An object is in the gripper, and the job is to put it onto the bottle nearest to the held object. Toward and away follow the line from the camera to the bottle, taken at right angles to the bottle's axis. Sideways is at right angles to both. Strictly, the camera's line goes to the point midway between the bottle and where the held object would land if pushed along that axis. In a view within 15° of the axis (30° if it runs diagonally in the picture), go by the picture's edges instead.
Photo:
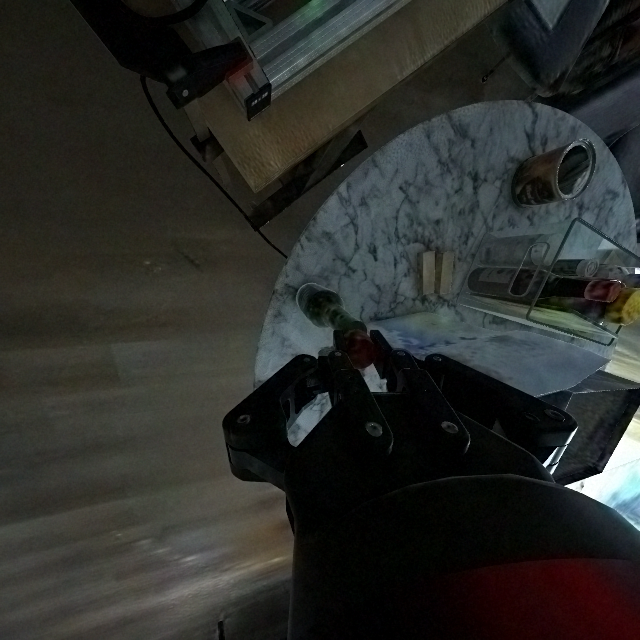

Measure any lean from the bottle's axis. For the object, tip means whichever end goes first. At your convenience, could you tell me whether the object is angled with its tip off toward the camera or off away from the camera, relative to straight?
Away
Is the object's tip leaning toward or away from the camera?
It's leaning away from the camera.
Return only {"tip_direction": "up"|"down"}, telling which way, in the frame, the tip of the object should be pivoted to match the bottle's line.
{"tip_direction": "down"}
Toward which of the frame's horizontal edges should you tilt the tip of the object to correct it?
Toward the bottom edge
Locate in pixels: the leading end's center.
[355, 343]
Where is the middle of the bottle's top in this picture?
[355, 332]
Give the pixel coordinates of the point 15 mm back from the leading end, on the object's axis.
[358, 352]
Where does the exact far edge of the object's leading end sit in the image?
[365, 352]
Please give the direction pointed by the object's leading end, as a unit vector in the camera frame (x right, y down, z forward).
[-0.02, -0.34, 0.94]
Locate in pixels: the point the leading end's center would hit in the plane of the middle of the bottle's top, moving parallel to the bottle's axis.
[349, 338]
